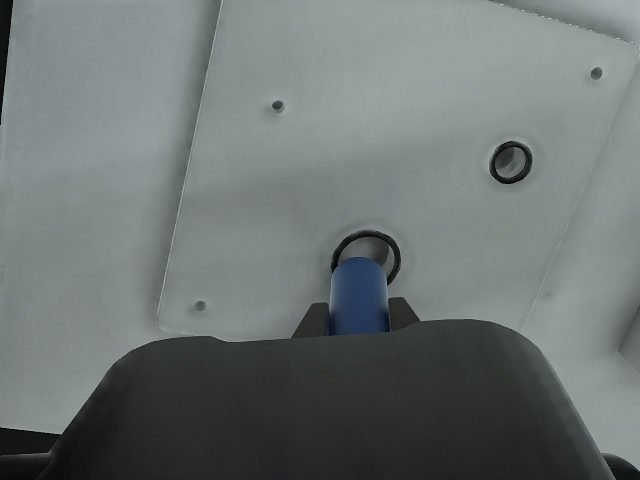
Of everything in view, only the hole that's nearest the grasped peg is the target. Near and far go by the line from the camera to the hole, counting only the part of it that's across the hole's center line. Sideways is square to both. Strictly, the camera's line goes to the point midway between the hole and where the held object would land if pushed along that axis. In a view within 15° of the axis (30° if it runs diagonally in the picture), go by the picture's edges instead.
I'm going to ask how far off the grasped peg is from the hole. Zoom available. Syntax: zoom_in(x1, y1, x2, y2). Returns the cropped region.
zoom_in(310, 210, 450, 350)
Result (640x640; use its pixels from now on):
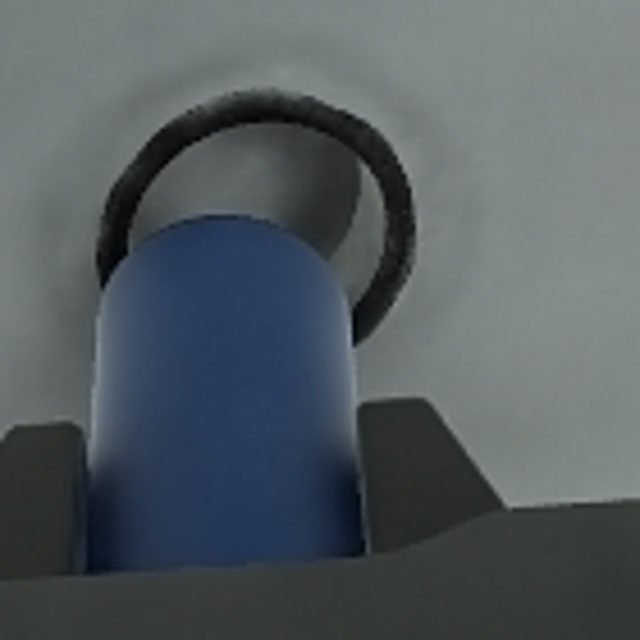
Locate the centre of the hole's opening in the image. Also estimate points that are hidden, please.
(258, 244)
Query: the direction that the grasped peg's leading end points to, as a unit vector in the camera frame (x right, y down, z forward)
[0.04, -0.41, 0.91]
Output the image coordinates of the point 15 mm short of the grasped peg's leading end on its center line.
(225, 444)
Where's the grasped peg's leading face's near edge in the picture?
(177, 218)
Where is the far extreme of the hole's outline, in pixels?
(305, 350)
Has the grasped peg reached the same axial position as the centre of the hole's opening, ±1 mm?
no
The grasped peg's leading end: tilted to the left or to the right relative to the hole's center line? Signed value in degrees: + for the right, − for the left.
10
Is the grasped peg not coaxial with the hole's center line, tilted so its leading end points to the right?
yes
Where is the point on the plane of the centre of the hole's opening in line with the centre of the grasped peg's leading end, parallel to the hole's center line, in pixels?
(205, 282)
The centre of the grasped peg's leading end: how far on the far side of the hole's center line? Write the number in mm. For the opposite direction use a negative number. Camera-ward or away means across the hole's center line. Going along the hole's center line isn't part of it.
1.0
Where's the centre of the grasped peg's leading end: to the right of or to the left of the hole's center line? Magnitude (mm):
left, 4.1 mm
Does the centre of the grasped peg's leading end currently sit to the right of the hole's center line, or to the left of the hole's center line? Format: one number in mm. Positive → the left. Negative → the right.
4.1
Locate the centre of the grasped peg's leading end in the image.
(223, 324)
